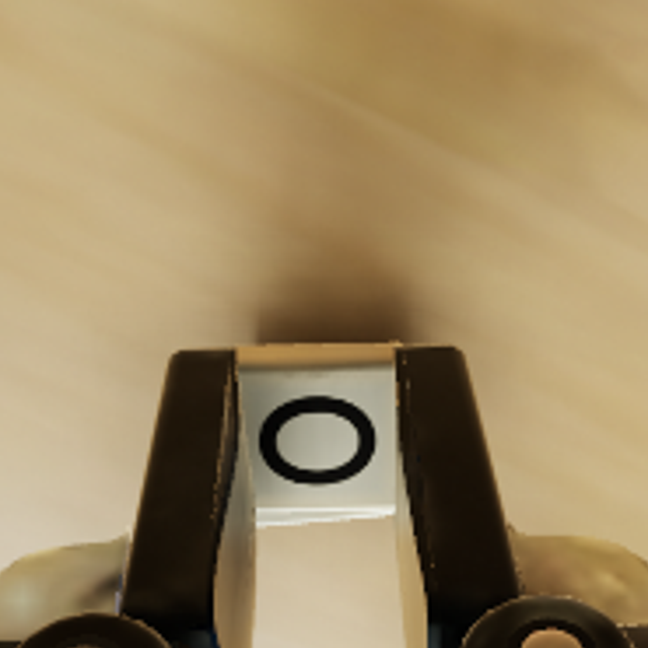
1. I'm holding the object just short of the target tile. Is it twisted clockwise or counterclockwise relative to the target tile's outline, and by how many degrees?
Clockwise, 5 degrees.
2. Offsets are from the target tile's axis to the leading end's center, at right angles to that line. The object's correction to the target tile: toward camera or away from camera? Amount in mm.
Away from camera, 8.5 mm.
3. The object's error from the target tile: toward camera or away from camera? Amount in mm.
Toward camera, 8.5 mm.
